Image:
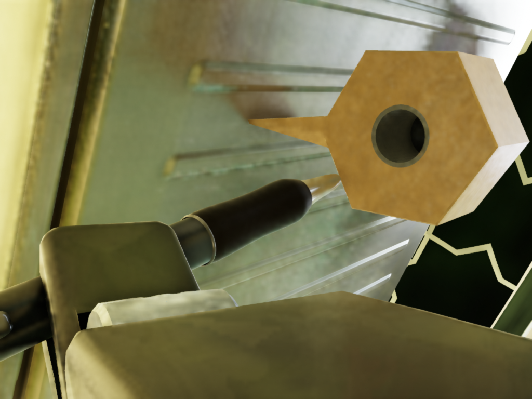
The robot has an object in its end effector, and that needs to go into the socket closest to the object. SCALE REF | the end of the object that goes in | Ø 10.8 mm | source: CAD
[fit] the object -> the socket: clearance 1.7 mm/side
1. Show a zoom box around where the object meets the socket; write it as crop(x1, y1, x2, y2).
crop(160, 10, 470, 320)
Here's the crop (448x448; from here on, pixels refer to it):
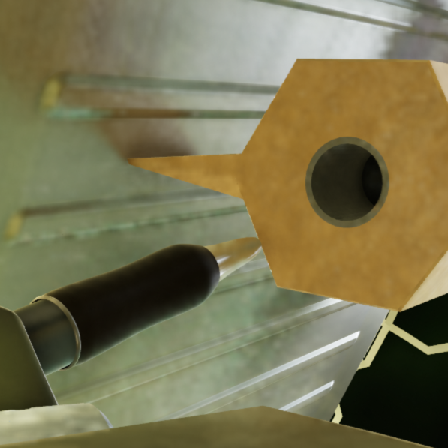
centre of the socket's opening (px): (345, 182)
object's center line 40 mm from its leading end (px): (95, 314)
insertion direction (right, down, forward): [0.62, -0.12, 0.77]
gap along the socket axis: 16.8 mm
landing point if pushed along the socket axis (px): (302, 236)
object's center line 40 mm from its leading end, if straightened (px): (105, 271)
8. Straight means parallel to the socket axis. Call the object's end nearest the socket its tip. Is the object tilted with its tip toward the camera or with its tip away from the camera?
It's tilted 5.2° with its tip toward the camera.
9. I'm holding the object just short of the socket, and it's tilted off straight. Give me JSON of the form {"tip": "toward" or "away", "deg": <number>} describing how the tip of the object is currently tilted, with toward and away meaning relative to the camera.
{"tip": "toward", "deg": 5.2}
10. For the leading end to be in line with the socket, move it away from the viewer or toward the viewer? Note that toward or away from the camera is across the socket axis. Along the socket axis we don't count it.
toward
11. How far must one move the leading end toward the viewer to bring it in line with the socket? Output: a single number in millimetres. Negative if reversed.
10.4
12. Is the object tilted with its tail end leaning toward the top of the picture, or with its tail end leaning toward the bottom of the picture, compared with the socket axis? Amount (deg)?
down, 8.7°
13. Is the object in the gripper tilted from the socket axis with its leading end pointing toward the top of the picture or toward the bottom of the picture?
up
